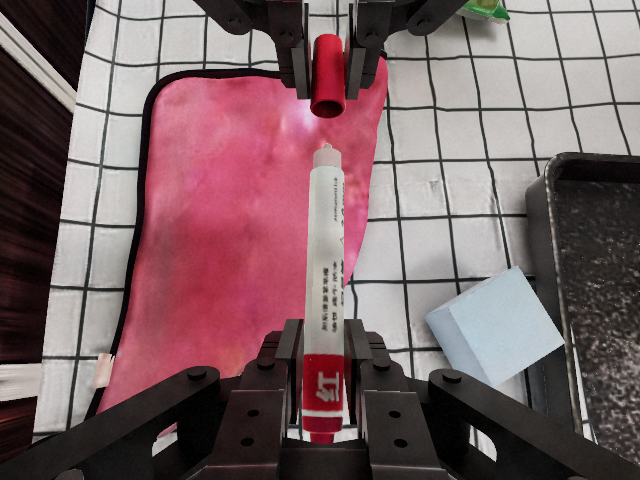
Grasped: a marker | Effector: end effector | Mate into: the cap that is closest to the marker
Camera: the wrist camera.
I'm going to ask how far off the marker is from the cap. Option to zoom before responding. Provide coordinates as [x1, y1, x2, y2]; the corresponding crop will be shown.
[230, 60, 420, 250]
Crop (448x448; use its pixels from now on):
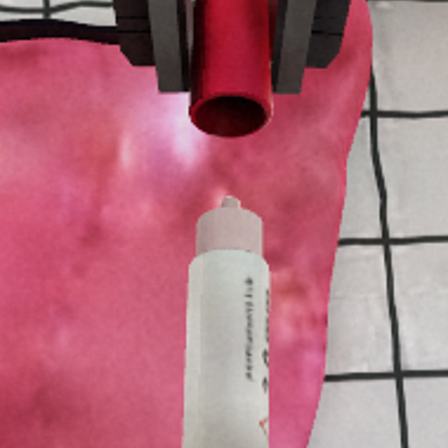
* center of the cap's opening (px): (230, 116)
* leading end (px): (230, 197)
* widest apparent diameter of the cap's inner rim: 71 px
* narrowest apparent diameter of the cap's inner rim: 41 px
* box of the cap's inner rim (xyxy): [195, 95, 266, 136]
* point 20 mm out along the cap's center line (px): (230, 209)
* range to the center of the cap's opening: 19.3 cm
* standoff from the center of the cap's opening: 16.6 mm
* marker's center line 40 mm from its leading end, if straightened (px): (229, 396)
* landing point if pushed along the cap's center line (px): (230, 121)
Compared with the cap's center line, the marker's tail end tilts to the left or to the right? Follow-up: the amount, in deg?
left, 1 degree
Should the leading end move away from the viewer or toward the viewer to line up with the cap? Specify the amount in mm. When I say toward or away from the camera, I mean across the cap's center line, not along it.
toward, 1.7 mm
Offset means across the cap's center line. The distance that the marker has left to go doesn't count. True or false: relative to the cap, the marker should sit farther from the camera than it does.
False
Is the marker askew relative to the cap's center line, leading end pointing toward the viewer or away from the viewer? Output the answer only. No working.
away
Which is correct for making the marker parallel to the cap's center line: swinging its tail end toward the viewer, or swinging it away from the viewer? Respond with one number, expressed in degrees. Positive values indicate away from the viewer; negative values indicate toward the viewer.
+4
